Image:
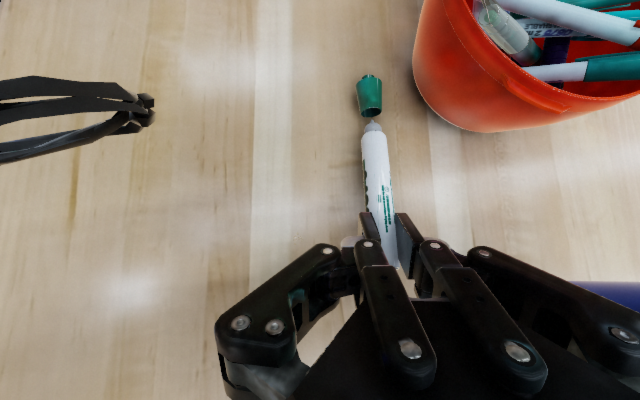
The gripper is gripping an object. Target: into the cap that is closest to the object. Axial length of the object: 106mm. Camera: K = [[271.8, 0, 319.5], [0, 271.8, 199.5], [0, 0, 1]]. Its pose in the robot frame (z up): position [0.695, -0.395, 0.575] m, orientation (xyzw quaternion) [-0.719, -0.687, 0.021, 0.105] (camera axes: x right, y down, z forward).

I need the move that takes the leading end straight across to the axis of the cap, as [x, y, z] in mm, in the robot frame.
[0.0, -1.0, 2.2]

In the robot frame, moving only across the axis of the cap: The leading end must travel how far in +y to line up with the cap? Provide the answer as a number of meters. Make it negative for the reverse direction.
-0.0010

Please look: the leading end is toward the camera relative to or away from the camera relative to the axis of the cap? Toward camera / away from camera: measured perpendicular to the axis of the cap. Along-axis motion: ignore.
Away

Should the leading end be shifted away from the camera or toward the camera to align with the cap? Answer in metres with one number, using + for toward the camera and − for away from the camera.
0.0024

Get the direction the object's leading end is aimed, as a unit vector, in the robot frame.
[-0.97, 0.08, -0.21]

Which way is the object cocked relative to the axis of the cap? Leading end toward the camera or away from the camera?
Away

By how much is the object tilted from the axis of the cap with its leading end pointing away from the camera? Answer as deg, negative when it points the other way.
13

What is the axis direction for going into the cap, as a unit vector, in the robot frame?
[-1.00, 0.00, 0.00]

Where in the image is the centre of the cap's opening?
[371, 112]

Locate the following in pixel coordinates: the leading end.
[372, 120]

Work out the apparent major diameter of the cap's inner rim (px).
20 px

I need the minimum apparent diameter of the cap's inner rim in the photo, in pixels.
9 px

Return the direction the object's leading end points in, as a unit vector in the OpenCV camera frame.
[0.01, -0.92, 0.39]

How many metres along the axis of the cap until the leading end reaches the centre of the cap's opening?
0.0045 m

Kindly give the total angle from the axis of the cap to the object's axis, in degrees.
13°
